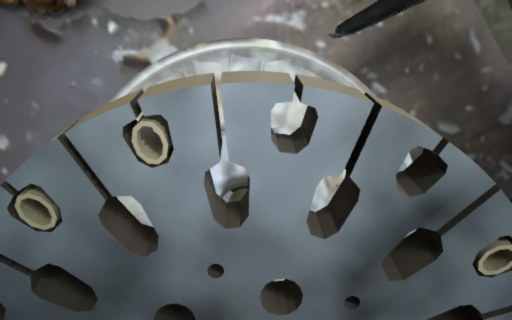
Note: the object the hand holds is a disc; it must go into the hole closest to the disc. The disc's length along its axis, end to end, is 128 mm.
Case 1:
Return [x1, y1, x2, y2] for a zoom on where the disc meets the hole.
[160, 130, 310, 280]
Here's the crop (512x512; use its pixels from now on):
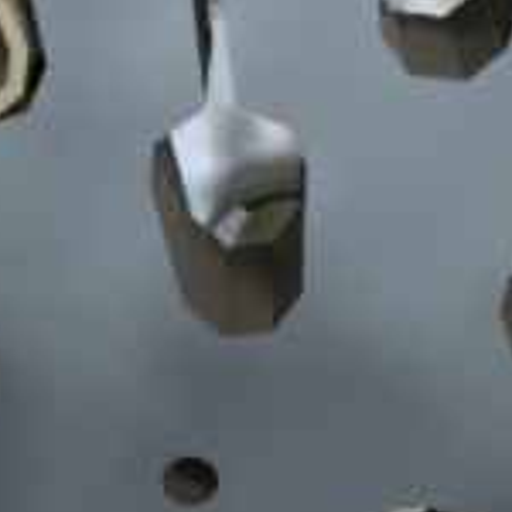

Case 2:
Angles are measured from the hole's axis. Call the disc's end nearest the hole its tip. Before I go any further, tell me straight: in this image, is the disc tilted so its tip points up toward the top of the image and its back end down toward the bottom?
Yes

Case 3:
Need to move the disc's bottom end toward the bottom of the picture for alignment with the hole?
Yes

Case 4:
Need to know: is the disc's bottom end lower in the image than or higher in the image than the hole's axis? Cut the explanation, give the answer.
Higher

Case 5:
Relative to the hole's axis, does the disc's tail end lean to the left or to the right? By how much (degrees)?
0 degrees

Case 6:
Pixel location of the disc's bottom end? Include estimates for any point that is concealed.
(290,254)

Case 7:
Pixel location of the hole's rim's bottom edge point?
(293,402)

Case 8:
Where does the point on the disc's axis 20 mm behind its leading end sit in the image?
(293,337)

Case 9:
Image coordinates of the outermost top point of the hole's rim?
(292,182)

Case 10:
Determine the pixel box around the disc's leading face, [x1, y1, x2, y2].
[230, 198, 350, 308]

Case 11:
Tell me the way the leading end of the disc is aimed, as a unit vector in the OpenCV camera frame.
[-0.03, -0.33, 0.94]

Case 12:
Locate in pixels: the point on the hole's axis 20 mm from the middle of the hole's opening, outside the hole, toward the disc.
(294,344)

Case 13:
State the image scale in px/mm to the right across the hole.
8.9

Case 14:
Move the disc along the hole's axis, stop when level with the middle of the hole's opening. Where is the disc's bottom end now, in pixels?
(290,248)

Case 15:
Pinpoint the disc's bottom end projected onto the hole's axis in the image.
(292,299)

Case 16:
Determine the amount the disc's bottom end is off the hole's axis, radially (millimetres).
5.1 mm
